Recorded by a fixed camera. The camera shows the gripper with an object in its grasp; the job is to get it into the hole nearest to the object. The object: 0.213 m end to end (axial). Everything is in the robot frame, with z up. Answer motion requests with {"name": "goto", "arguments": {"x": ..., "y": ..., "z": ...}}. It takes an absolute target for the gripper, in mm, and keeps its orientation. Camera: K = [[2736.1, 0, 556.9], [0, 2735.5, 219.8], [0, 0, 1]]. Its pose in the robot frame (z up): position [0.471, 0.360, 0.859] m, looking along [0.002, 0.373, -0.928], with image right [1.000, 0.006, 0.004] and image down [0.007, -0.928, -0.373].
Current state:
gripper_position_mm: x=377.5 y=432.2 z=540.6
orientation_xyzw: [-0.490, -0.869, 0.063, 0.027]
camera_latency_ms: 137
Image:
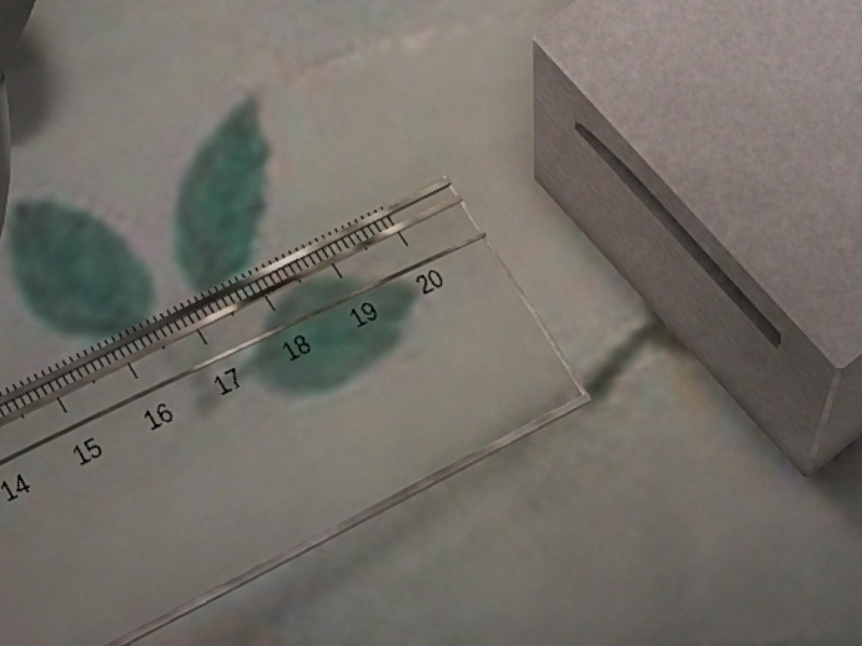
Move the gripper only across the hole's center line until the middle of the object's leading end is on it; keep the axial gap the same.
{"name": "goto", "arguments": {"x": 382.3, "y": 426.6, "z": 541.5}}

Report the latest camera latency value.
137 ms
